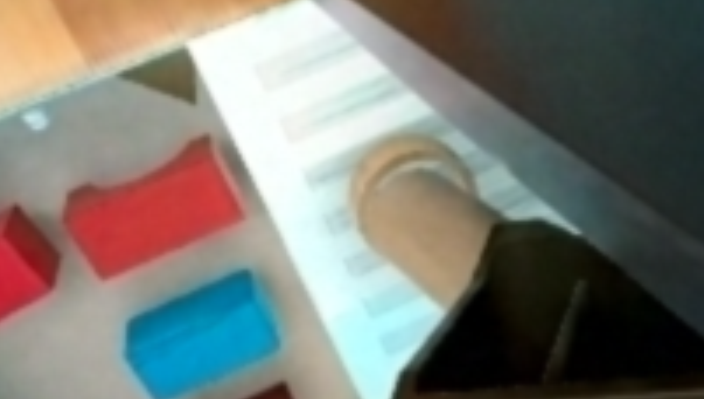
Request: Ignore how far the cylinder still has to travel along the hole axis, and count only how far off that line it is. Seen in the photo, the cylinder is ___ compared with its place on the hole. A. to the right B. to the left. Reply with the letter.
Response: B
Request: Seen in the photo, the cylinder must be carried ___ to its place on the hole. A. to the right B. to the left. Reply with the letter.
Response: A
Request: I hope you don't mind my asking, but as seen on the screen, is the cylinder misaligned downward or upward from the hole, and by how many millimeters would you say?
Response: Upward, 8.0 mm
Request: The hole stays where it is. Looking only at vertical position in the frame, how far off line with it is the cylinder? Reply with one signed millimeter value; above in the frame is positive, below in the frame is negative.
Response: +8.0 mm
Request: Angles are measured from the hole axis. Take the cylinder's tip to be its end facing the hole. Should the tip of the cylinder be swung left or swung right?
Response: It should be swung right.
